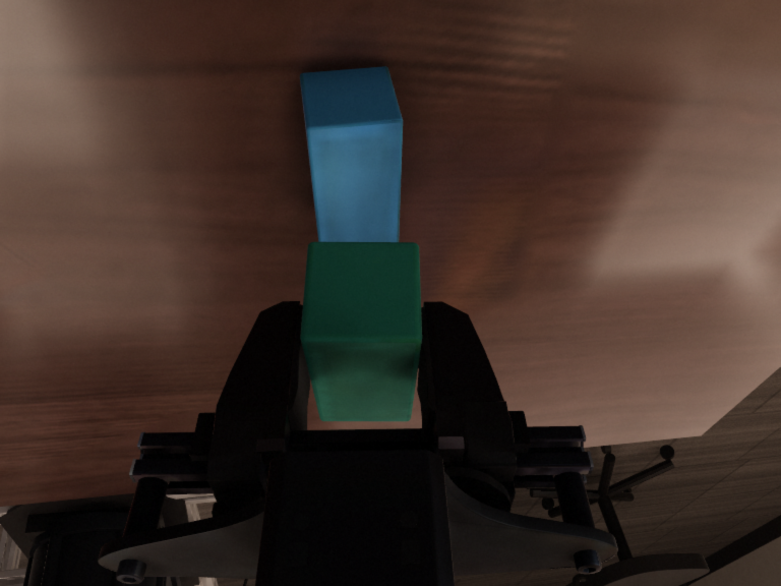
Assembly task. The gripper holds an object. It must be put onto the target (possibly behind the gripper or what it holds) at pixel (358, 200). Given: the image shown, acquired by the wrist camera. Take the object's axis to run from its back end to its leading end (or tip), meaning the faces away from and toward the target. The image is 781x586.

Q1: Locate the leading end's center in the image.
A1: (365, 298)
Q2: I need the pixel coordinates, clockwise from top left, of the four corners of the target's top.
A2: (304, 127), (405, 118), (399, 256), (320, 265)
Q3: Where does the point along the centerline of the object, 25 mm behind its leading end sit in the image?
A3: (364, 375)
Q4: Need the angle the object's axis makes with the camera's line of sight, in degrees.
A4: 60.3°
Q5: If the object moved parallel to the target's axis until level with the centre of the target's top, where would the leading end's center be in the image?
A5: (350, 216)
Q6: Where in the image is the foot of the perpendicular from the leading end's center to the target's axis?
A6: (373, 282)
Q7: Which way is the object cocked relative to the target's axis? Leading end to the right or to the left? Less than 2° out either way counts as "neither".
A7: right
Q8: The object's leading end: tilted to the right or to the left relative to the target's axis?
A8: right
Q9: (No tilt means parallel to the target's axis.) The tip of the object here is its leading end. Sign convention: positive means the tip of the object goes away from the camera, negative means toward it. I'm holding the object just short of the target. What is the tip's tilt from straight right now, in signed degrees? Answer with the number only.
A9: -7.1
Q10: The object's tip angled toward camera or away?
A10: toward
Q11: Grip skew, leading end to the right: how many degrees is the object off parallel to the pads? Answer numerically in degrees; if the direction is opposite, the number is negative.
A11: 1.0
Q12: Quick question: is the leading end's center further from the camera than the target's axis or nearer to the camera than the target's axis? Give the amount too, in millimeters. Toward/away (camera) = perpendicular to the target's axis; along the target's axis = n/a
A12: further, 7 mm
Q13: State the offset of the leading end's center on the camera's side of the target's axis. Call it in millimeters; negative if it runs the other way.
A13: -7
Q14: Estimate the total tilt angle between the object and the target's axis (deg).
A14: 12.0°
